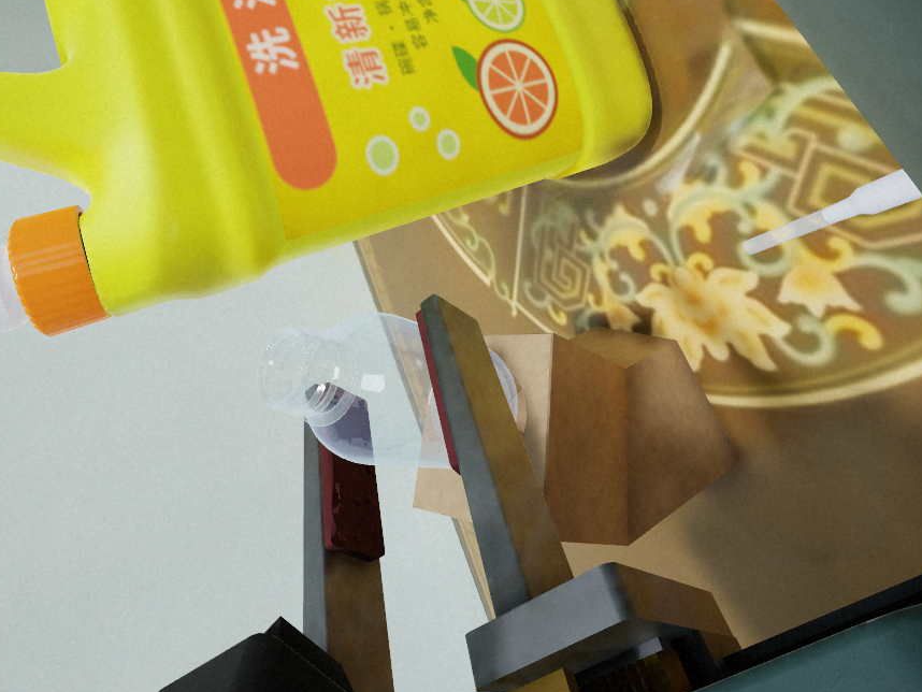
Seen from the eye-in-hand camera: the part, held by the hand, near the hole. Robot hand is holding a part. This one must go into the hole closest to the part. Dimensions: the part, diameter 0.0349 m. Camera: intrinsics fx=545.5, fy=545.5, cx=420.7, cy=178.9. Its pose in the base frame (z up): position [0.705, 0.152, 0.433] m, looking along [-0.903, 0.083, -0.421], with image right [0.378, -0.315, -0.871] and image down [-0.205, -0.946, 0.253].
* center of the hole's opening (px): (482, 414)
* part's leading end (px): (471, 404)
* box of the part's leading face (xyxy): [427, 347, 520, 466]
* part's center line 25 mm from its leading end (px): (420, 394)
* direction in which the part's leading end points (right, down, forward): [0.61, 0.39, 0.69]
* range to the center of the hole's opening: 20.9 cm
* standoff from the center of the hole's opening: 26.2 mm
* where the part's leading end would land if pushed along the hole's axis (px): (520, 418)
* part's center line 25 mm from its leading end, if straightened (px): (414, 387)
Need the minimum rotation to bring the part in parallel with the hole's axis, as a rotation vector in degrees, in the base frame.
[-2, -4, 5]
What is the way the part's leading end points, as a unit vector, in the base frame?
[-0.47, -0.51, -0.72]
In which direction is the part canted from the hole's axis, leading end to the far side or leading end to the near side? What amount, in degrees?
6° to the far side
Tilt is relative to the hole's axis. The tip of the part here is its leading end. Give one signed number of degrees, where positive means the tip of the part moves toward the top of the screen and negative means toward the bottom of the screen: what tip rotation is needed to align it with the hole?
-3
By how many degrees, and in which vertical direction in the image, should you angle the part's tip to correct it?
3° down
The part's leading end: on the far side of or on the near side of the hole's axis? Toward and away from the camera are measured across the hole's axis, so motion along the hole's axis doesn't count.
near side
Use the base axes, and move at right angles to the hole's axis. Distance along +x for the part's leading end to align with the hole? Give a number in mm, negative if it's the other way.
-14.4
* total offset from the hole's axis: 15.7 mm
